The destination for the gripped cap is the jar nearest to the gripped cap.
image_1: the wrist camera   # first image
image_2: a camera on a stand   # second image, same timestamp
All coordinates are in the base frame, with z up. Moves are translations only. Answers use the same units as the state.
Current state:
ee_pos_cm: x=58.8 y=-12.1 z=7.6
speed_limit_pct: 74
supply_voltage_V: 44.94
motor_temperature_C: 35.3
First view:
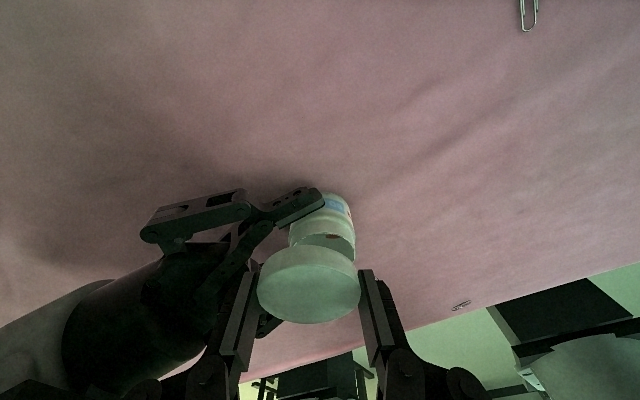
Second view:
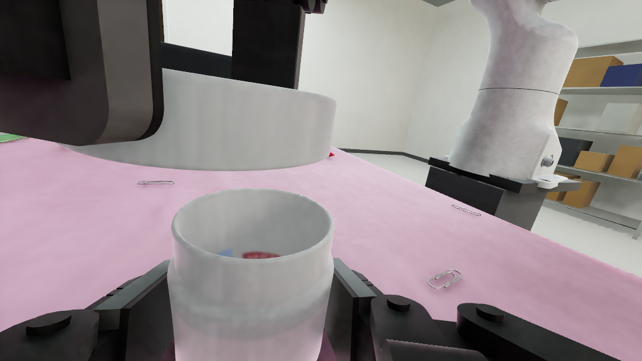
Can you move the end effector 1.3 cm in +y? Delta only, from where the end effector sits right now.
x=0.0 y=1.3 z=0.0
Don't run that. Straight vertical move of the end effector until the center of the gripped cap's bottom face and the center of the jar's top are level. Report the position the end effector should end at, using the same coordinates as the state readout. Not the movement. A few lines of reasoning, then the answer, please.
Now at x=58.8 y=-12.1 z=7.6
Move by x=0.0 y=0.0 z=-2.2
x: 58.8 + 0.0 = 58.8
y: -12.1 + 0.0 = -12.1
z: 7.6 - 2.2 = 5.4
Final answer: x=58.8 y=-12.1 z=5.4
